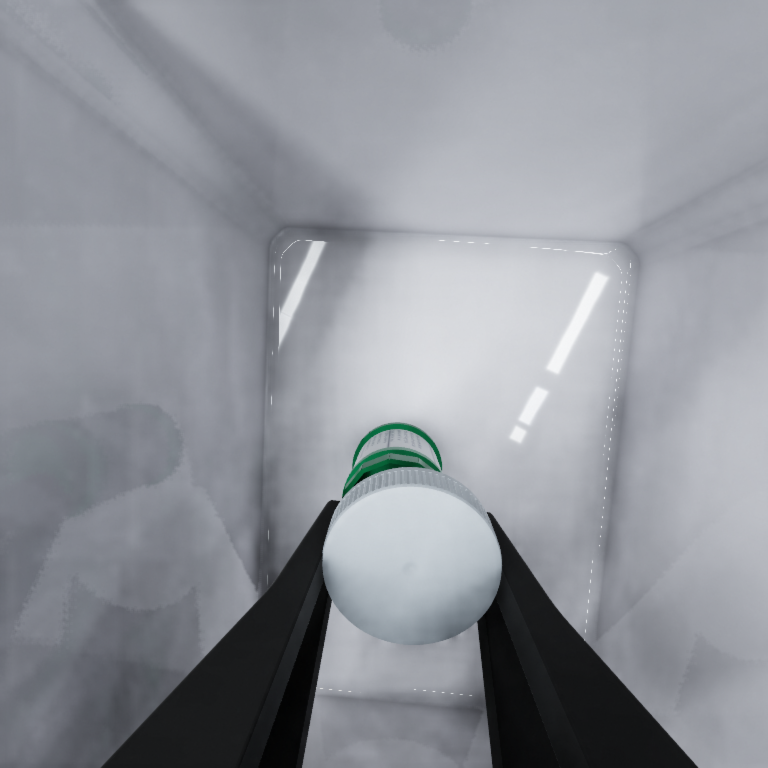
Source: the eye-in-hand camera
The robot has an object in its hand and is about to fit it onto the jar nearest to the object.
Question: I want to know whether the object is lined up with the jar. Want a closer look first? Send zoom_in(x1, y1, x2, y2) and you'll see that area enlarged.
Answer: zoom_in(290, 390, 580, 680)
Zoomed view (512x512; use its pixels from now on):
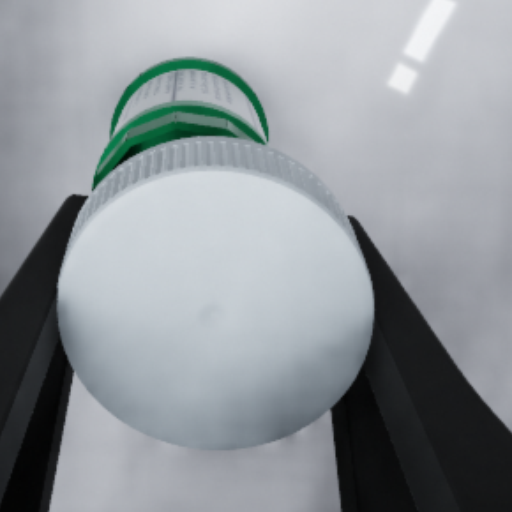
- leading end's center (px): [211, 272]
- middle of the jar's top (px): [187, 220]
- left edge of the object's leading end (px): [67, 271]
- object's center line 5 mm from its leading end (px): [212, 296]
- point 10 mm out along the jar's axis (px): [186, 247]
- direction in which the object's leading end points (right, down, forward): [0.05, -0.19, 0.98]
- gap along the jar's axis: 21.4 mm
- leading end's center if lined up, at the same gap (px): [185, 286]
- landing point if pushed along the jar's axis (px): [208, 208]
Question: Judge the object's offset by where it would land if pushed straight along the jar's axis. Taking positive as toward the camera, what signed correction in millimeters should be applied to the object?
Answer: -2.0 mm
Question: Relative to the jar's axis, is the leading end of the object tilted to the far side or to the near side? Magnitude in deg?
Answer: 6 deg to the near side
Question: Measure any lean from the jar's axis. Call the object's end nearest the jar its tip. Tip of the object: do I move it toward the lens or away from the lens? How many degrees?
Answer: Away from the lens, 6°
